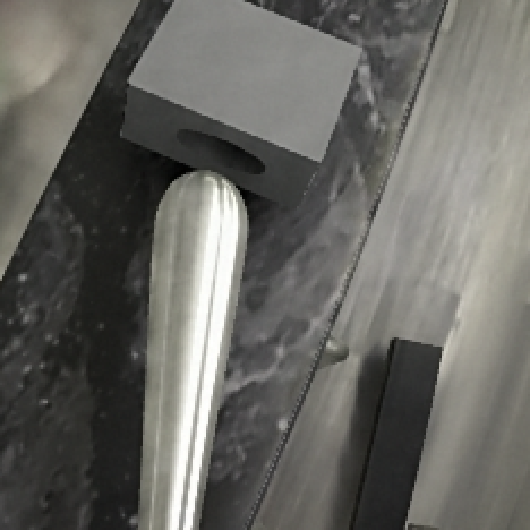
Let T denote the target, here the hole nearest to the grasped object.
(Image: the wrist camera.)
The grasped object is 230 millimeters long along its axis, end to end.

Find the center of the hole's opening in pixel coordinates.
(220, 151)
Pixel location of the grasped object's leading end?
(207, 171)
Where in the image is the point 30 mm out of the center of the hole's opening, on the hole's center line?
(171, 258)
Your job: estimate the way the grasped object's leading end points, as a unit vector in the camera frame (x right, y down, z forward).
[0.09, -0.85, 0.52]
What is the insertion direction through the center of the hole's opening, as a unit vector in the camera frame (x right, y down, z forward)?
[0.35, -0.71, 0.61]
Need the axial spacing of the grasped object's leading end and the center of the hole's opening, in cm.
0.75 cm
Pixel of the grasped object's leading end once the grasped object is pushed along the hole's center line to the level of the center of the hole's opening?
(219, 145)
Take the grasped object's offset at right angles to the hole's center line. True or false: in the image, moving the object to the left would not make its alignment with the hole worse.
False
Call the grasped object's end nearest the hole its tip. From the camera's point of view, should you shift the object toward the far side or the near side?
The far side
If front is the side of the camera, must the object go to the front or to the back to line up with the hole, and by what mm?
To the back, 2.1 mm.
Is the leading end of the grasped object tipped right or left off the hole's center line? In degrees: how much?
Left, 17°
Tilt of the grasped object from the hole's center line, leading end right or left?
Left
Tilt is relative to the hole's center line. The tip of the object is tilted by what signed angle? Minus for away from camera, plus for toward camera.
+5°
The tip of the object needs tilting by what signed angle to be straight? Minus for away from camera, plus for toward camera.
-5°
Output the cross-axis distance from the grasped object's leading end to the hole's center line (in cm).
0.23 cm
